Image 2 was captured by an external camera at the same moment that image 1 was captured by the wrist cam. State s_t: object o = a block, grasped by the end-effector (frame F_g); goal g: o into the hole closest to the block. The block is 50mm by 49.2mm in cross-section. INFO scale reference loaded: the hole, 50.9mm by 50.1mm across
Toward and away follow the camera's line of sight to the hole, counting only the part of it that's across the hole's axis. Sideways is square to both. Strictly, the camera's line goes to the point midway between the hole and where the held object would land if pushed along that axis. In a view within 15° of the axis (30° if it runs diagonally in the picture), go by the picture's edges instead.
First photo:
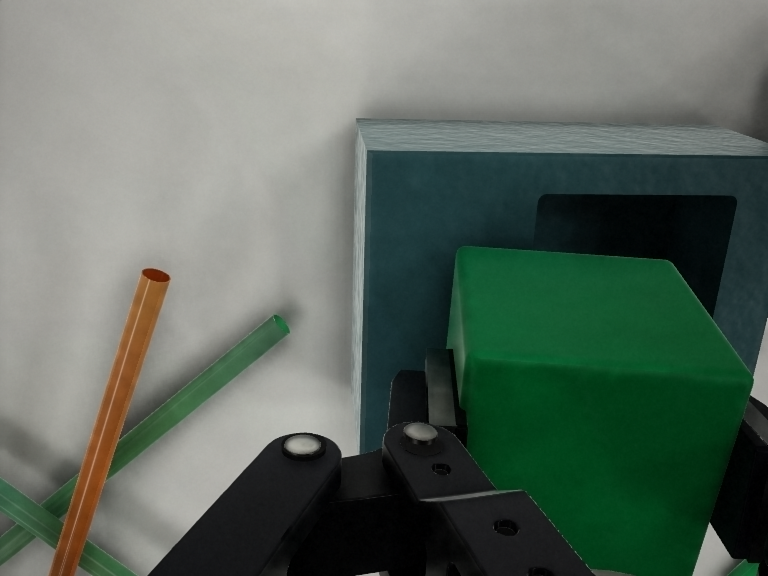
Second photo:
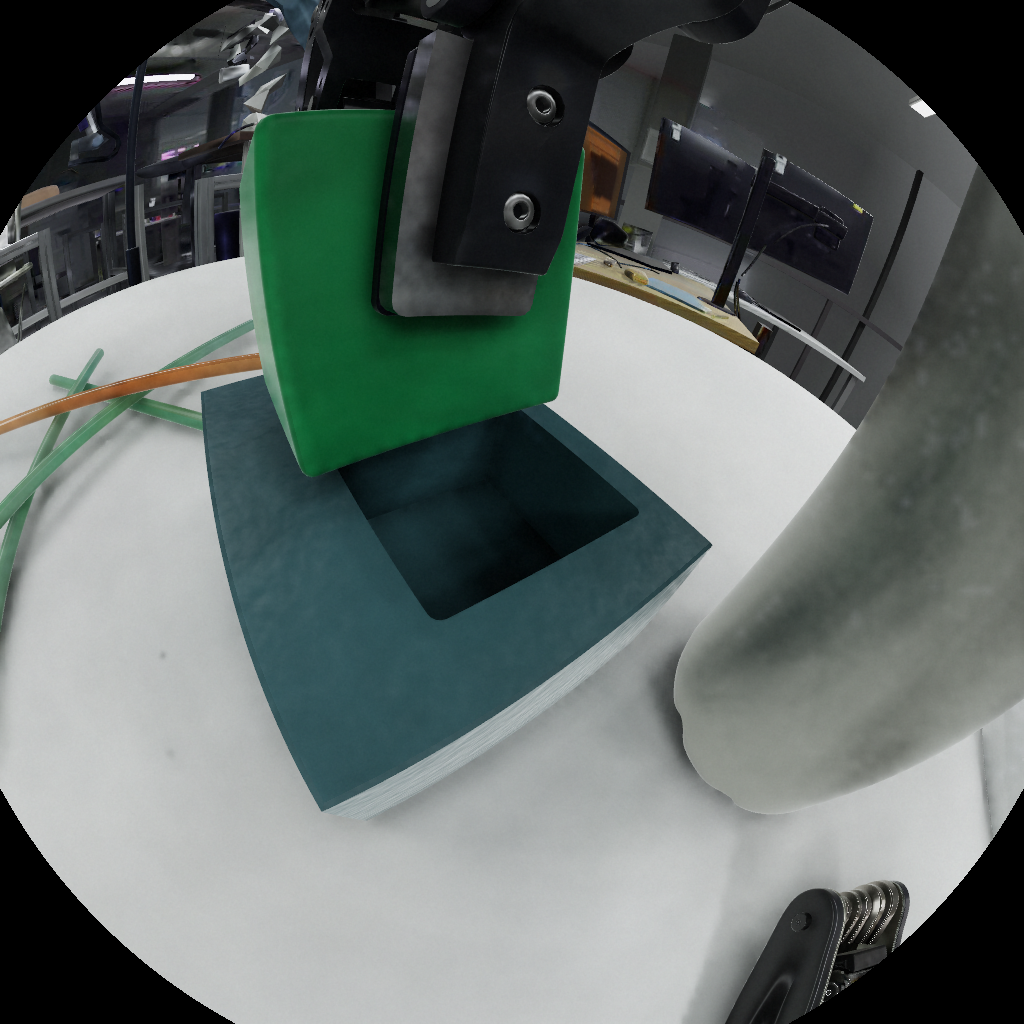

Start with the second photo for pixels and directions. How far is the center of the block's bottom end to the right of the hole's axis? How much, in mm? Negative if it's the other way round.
-19.7

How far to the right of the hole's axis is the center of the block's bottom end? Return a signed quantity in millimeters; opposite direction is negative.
-19.7

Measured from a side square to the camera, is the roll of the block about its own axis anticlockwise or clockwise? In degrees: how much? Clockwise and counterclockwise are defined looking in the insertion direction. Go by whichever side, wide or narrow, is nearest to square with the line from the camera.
21° anticlockwise

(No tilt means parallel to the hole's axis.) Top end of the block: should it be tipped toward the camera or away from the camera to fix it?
toward

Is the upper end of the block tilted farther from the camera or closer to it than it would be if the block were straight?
farther

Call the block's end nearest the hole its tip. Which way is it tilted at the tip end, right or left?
right

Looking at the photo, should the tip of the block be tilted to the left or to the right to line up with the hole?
To the left.

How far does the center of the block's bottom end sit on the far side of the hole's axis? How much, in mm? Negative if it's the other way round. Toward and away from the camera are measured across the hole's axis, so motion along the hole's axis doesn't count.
+13.2

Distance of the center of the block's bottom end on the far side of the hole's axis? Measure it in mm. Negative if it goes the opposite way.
+13.2
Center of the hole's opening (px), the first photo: (624, 292)
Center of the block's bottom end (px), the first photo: (548, 344)
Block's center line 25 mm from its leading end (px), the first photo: (565, 404)
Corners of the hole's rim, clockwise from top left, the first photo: (538, 193), (738, 195), (699, 379), (517, 382)
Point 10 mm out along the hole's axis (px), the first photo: (640, 308)
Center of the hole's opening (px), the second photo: (479, 473)
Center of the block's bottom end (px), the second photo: (393, 388)
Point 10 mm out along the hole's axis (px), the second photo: (487, 433)
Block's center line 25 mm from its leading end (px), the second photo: (386, 271)
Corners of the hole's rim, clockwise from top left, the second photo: (320, 438), (504, 396), (642, 512), (434, 624)
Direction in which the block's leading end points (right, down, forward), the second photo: [-0.06, 0.76, 0.65]
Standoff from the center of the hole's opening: 10.3 mm
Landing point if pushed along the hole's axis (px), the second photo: (392, 428)
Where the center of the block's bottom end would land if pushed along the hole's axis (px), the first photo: (536, 326)
